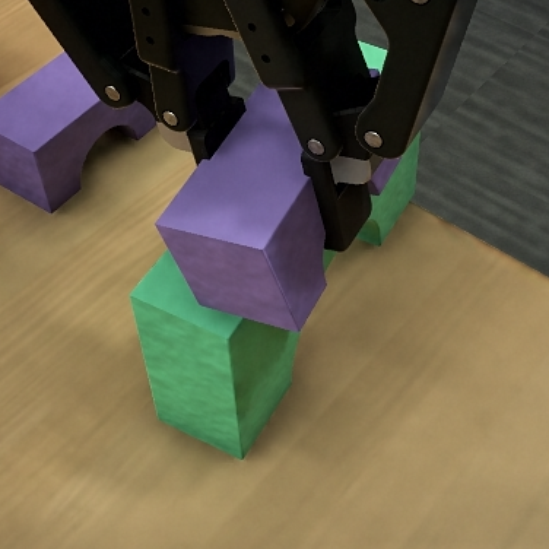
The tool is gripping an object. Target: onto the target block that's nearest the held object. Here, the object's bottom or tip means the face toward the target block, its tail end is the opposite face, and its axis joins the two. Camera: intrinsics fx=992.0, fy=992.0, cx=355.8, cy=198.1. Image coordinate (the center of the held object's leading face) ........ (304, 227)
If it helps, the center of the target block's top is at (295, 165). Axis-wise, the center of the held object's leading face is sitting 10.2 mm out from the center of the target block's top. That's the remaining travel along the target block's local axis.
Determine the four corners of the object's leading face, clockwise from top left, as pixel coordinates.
(308, 140), (403, 156), (299, 333), (197, 304)

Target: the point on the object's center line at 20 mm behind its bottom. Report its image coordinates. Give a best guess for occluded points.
(287, 184)

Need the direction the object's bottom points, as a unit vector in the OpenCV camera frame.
[0.22, 0.68, 0.70]

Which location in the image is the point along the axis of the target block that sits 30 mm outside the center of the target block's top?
(293, 101)

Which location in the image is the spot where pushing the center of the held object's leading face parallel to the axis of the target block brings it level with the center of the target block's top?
(305, 248)

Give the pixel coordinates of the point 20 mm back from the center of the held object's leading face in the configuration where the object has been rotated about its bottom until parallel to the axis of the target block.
(303, 184)

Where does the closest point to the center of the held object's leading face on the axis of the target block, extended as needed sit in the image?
(294, 144)

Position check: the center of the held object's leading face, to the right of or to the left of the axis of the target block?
Right

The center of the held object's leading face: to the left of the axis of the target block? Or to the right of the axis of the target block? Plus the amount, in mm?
2.6 mm right

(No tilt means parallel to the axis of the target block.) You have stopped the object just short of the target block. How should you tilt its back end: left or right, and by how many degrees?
Right, 14°

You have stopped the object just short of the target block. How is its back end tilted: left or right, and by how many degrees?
Left, 14°

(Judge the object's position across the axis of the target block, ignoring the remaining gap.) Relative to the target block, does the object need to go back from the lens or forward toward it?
Back from the lens, 38.6 mm.

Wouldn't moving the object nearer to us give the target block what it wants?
No

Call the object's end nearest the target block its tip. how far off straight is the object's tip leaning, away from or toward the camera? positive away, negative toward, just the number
-2°

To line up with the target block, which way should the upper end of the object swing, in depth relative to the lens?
Toward the lens
